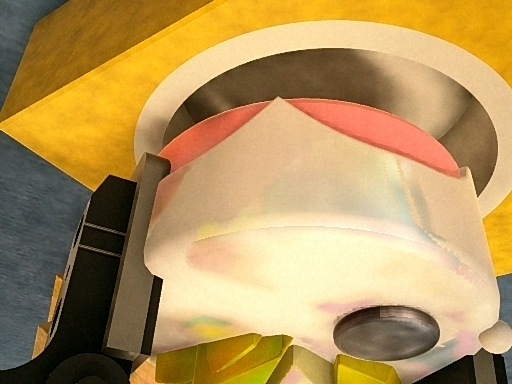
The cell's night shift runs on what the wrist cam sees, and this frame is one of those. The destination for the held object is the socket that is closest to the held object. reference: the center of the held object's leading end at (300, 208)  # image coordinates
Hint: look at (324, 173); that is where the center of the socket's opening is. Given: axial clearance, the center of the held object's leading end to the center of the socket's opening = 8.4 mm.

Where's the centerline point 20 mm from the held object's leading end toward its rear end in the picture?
(301, 291)
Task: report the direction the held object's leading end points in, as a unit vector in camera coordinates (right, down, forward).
[0.03, -0.79, 0.61]
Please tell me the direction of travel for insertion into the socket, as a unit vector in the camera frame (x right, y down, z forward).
[0.06, -0.82, 0.57]
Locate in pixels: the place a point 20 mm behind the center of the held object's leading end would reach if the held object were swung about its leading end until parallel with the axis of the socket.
(299, 293)
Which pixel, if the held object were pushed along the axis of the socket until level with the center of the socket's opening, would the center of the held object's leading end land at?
(301, 177)
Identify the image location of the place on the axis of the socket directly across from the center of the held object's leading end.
(325, 204)
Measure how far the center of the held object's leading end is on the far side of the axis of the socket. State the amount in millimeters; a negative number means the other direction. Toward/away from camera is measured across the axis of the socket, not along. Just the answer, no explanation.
1.6
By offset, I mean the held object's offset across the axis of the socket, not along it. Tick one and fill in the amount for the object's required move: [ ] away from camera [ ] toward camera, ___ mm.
Toward camera, 1.6 mm
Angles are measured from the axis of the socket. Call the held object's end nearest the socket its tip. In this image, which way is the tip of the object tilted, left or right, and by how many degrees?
Left, 1.5 degrees
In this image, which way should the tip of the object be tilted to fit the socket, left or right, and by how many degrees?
Right, 1.5 degrees
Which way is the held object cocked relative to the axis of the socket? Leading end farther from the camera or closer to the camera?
Farther
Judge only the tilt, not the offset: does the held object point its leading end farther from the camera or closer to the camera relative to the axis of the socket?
Farther
